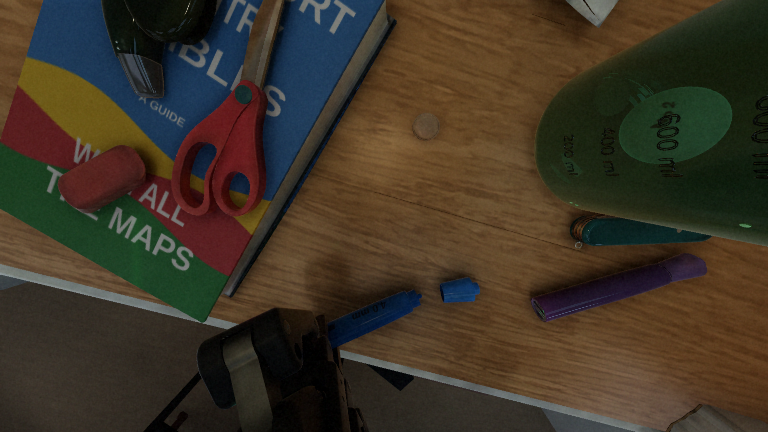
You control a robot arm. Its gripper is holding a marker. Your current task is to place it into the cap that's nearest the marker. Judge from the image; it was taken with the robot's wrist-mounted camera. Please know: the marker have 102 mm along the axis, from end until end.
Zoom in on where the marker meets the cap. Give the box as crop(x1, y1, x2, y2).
crop(370, 250, 480, 360)
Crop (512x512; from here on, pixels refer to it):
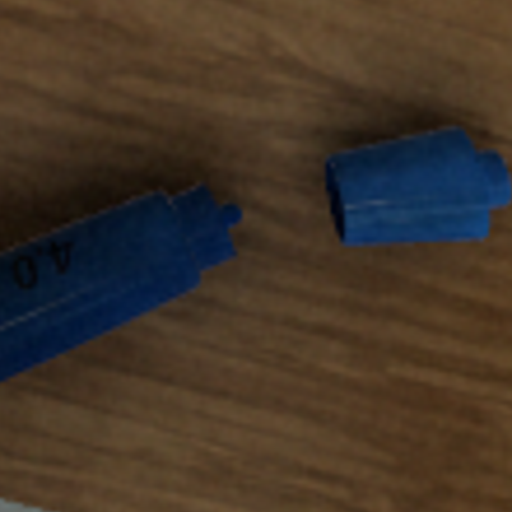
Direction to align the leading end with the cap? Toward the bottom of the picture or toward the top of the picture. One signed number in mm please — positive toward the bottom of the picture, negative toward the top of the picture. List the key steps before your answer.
Leading end at (241, 209), cap at (334, 199)
Gap along the axis ≈ 15.4 mm
Pushed straight in, it lands at (336, 196)
Its miss has a component of 3.2 px toward the top of the picture
Scale that way ≈ 6.54 px/mm
Offset = 3.2 / 6.54 = 0.5 mm
Final answer: +0.5
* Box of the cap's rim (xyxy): [324, 159, 345, 240]
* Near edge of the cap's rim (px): (340, 199)
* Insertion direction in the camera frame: [0.99, -0.15, -0.03]
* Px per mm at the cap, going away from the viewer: 0.9
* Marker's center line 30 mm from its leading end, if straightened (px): (57, 234)
